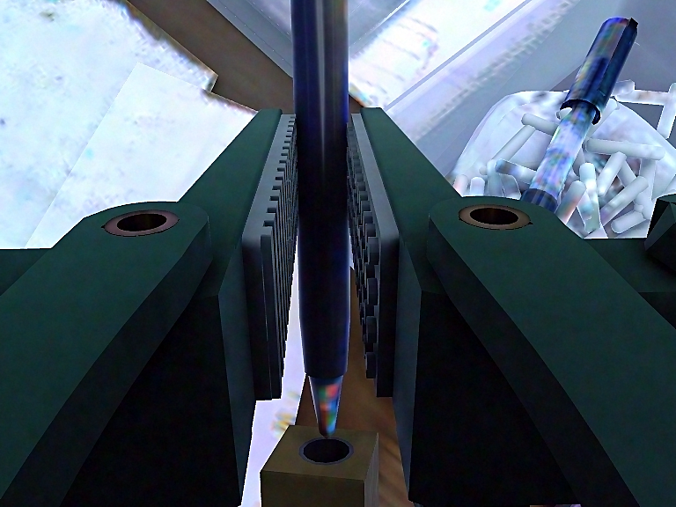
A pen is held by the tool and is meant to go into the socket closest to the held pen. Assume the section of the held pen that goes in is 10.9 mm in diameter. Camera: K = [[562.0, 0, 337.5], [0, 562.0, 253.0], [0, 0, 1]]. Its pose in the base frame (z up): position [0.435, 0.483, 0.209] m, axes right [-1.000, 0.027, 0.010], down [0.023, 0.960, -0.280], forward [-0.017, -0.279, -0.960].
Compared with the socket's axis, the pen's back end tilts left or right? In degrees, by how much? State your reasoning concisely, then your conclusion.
Leading end at [326, 437]
50 mm back along its center line: [323, 242]
If it were straight, that would be at [322, 239]
The difference has a component of 1.2 px right
At about 4.32 px/mm, that's 1.2 / 4.32 = 0.3 mm
Its back end leans asin(0.3 / 50) = 0° that way
So: 0 degrees
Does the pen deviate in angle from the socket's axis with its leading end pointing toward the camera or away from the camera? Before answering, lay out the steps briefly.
Leading end at [326, 437]
50 mm back along its center line: [323, 242]
If it were straight, that would be at [322, 239]
The difference has a component of 2.4 px toward the camera
At about 0.61 px/mm, that's 2.4 / 0.61 = 3.9 mm
Its back end leans asin(3.9 / 50) = 4° that way, so its leading end points away from the camera
So: away
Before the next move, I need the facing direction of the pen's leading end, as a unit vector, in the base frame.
[0.01, 0.86, -0.50]
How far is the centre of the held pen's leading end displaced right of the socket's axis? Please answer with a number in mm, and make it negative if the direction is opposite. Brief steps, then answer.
Leading end at [326, 437], socket at [326, 450]
Gap along the axis ≈ 2.5 mm
Pushed straight in, it lands at [327, 446]
Its miss has a component of 1.0 px right
Scale that way ≈ 4.02 px/mm
Offset = 1.0 / 4.02 = 0.2 mm
So: 0.2
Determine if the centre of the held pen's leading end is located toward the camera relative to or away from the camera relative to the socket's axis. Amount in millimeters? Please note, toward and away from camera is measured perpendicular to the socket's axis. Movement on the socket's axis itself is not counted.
1.7 mm away
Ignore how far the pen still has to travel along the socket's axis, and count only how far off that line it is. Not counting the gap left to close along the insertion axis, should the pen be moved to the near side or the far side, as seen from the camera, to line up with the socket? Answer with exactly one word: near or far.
near
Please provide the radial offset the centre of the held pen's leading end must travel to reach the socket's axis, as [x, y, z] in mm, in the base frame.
[0.2, 0.8, 1.6]
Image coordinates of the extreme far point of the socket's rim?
[326, 438]
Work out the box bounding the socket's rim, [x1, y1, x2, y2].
[303, 438, 349, 462]
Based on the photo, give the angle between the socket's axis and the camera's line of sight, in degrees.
61
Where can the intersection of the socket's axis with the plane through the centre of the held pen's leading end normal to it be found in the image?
[326, 440]
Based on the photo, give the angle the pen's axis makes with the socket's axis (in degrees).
4
